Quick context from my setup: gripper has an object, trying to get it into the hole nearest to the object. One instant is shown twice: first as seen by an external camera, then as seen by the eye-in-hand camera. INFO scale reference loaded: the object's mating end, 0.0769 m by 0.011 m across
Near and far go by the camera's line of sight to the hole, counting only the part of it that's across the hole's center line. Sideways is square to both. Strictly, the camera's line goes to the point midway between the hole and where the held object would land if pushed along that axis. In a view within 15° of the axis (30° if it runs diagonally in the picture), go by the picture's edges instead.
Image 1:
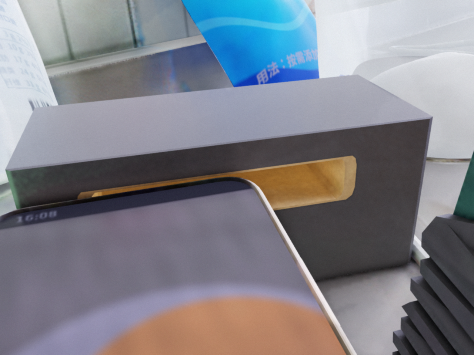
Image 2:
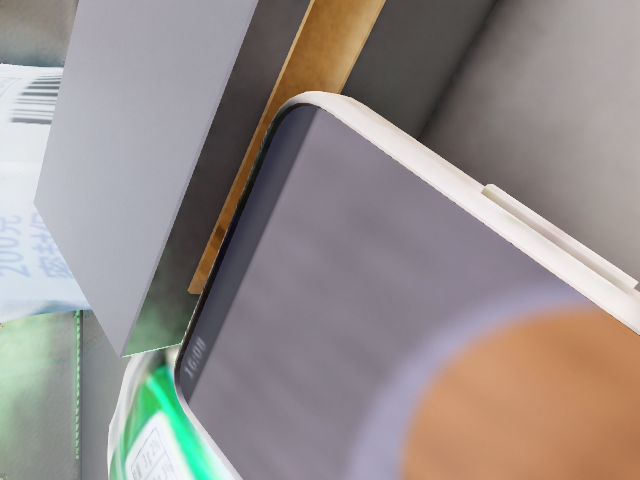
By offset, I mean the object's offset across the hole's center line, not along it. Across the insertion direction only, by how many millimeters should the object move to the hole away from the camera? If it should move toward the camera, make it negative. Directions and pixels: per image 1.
+6.7 mm
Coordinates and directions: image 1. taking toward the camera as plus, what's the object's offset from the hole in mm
+6.7 mm
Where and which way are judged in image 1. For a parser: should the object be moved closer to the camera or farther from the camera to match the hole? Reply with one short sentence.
It should be moved farther from the camera.
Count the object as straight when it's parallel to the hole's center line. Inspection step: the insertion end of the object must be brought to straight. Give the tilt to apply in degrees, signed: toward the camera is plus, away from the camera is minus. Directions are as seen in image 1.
-5°
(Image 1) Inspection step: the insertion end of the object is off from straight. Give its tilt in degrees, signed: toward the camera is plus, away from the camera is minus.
5°
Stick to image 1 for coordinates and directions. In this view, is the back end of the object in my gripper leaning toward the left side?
No
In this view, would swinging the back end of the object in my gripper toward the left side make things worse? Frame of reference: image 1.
No
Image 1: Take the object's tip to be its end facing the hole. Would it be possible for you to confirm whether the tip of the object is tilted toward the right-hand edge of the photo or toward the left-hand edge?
It is tilted toward the left-hand edge.
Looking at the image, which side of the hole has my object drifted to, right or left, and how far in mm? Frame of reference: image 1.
Left, 29.0 mm
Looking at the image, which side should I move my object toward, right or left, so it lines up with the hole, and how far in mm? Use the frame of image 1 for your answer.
Right, 29.0 mm
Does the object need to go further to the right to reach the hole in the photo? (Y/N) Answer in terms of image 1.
Y
